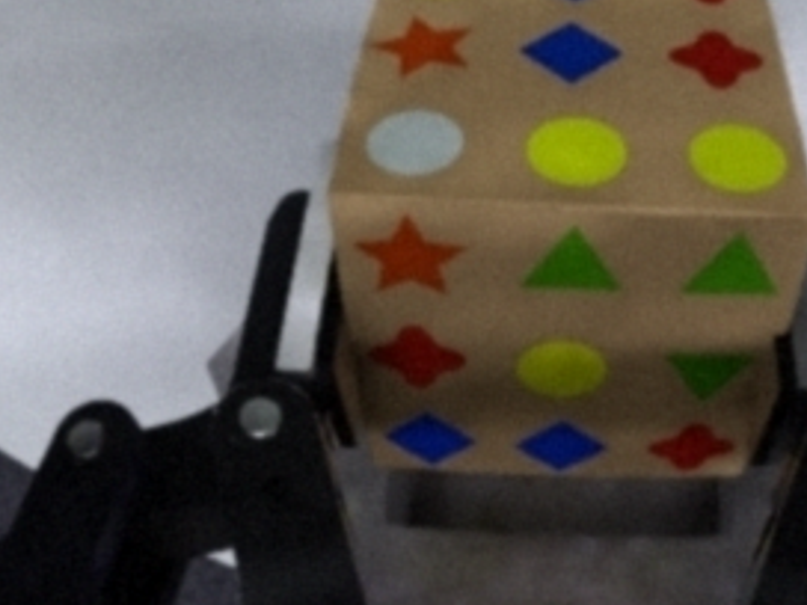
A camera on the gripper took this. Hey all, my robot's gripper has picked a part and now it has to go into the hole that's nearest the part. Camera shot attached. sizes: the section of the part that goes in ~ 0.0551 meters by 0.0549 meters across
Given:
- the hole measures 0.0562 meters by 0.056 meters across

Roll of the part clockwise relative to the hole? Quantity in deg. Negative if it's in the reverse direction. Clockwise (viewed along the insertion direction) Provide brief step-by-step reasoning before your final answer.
Across its leading end, its midline runs from (394, 330) to (732, 335)
Matched to the hole, that would run from (395, 327) to (732, 339)
So it's rolled about 1° anticlockwise
Answer: -1

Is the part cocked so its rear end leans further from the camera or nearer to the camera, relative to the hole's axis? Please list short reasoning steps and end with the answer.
If it were straight, the part would be seen about 32° from end-on
It's seen about 39° from end-on
Its rear end leans 39 - 32 = 7° further from the camera, so its leading end points nearer to the camera
Answer: Further
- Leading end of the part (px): (563, 334)
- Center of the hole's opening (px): (565, 379)
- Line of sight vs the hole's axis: 30°
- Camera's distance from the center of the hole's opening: 18.3 cm
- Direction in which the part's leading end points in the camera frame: [-0.05, 0.73, 0.69]
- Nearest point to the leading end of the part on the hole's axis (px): (565, 337)
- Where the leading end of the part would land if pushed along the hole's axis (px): (563, 376)
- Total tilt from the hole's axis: 7°
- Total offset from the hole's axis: 0.8 mm
